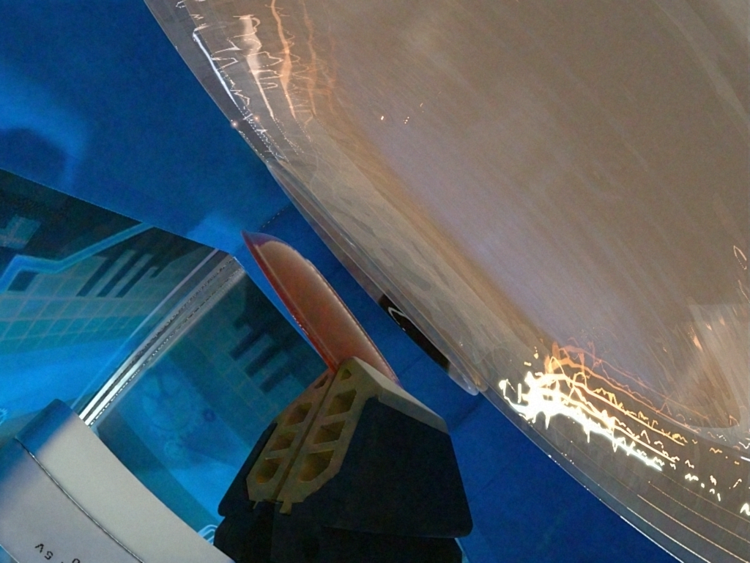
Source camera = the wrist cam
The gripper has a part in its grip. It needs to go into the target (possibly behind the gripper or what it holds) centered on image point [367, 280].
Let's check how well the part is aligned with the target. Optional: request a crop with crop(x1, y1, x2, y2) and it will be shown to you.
crop(240, 140, 620, 520)
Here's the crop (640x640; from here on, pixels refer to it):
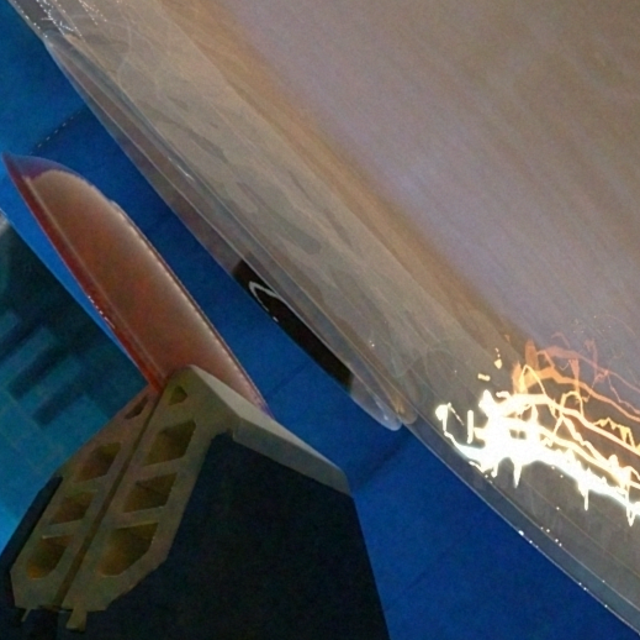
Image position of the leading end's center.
(190, 314)
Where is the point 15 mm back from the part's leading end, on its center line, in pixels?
(152, 342)
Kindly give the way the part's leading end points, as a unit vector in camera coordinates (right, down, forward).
[0.80, -0.58, 0.18]
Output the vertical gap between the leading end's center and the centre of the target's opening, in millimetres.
21 mm
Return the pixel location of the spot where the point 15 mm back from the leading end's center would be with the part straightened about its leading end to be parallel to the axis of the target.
(155, 346)
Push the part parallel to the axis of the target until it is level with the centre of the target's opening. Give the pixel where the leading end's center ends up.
(239, 269)
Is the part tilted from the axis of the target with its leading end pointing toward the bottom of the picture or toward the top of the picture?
down
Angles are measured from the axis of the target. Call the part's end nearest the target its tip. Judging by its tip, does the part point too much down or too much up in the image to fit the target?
down
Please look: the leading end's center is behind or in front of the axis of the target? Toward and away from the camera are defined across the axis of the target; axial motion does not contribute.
behind
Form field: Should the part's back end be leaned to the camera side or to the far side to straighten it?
The back end should be leaned 6.1° to the far side.
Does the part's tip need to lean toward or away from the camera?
It needs to lean toward the camera.
